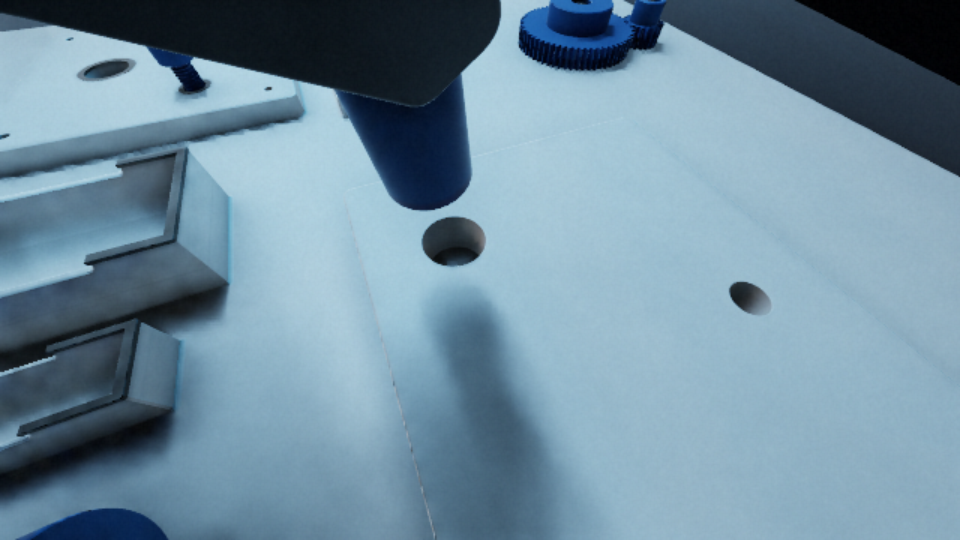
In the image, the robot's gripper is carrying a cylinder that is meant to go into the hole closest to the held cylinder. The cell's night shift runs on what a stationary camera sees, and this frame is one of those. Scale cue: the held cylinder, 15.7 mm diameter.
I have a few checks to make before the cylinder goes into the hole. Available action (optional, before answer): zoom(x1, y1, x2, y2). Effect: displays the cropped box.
zoom(220, 10, 590, 380)
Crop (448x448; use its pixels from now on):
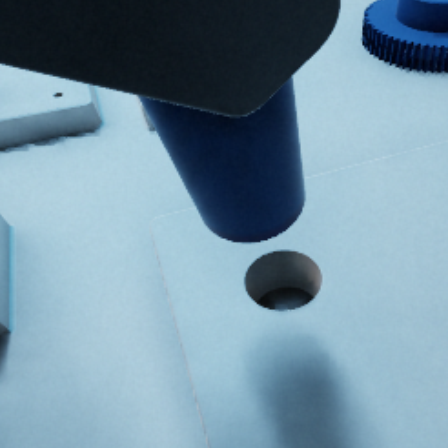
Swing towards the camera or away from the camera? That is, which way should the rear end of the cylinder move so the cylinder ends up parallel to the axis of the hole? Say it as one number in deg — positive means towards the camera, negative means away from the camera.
-10
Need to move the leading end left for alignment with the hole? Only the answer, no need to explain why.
No
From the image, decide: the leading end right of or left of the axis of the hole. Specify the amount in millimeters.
Left, 3.7 mm
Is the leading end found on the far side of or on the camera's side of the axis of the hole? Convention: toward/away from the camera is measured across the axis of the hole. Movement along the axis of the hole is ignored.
Camera's side
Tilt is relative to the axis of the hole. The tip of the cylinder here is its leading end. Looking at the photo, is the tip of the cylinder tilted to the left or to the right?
To the right.
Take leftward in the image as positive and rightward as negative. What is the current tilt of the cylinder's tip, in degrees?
-5°
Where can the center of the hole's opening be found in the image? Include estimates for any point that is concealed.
(283, 278)
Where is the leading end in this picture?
(252, 200)
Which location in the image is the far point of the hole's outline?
(279, 250)
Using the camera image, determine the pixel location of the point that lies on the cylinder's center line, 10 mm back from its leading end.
(236, 146)
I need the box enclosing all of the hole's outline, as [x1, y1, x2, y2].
[245, 250, 321, 309]
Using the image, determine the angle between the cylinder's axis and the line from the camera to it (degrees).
42°
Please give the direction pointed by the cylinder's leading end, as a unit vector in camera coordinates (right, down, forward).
[0.05, 0.39, 0.92]
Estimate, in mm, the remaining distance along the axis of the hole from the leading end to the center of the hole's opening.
27.4 mm
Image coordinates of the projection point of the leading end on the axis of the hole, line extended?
(273, 169)
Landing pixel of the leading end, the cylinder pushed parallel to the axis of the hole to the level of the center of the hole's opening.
(269, 306)
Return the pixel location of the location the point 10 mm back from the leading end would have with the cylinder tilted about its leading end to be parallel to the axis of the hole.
(242, 136)
